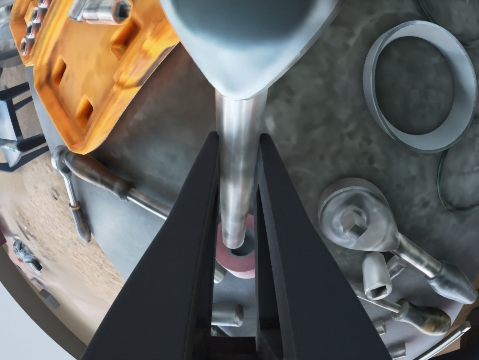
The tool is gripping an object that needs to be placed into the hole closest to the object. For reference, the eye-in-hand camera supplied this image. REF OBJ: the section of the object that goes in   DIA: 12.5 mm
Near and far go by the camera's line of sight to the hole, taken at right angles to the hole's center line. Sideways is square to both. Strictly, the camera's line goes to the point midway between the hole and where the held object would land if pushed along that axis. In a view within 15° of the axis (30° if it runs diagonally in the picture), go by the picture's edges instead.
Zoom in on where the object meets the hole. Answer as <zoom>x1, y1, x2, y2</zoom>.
<zoom>170, 190, 270, 290</zoom>
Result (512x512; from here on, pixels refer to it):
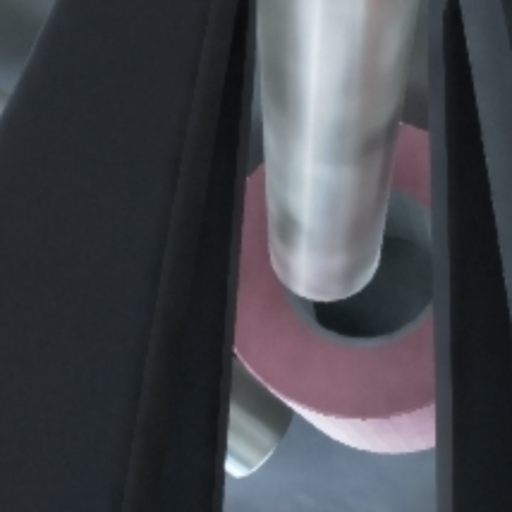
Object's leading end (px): x=324, y=255
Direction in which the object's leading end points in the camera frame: [-0.05, 0.62, 0.79]
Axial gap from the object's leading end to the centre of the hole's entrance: 3.8 mm
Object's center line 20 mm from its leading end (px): x=328, y=178

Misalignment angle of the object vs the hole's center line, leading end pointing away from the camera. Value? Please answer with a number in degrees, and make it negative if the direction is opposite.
-3

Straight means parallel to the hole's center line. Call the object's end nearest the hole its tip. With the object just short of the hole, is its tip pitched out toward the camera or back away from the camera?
Out toward the camera
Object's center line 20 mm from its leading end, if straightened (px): x=294, y=202
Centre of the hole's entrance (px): x=364, y=263

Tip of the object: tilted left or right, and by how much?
Left by 12°

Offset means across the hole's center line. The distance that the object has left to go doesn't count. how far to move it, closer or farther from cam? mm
closer, 1.9 mm

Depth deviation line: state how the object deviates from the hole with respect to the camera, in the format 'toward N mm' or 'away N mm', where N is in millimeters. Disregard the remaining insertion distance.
away 1.9 mm
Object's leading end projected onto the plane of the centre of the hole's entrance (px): x=329, y=264
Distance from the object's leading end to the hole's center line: 4.2 mm
